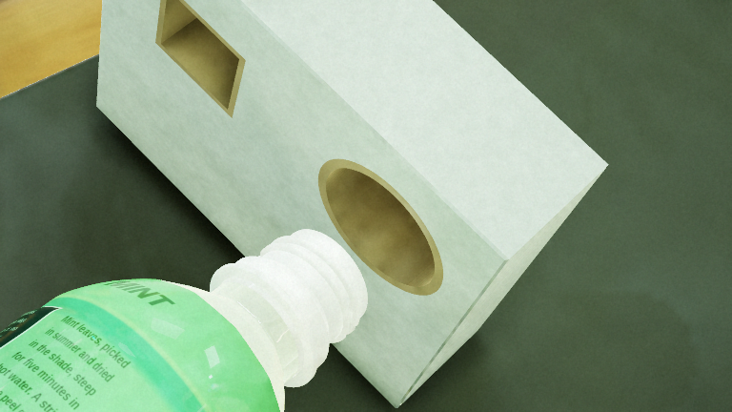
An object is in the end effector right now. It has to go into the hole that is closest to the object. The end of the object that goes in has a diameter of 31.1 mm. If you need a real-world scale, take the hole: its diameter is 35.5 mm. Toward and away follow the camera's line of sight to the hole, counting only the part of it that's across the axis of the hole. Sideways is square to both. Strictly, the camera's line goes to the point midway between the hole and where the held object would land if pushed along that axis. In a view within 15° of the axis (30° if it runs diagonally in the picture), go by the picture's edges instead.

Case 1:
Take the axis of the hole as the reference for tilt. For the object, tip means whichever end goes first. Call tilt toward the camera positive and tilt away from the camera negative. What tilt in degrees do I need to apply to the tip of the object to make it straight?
+10°

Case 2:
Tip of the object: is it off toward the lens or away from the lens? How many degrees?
Away from the lens, 10°

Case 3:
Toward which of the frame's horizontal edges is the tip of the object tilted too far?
Toward the bottom edge

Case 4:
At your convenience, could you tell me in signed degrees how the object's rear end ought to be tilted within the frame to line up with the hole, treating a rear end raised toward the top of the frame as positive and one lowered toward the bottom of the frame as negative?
-3°
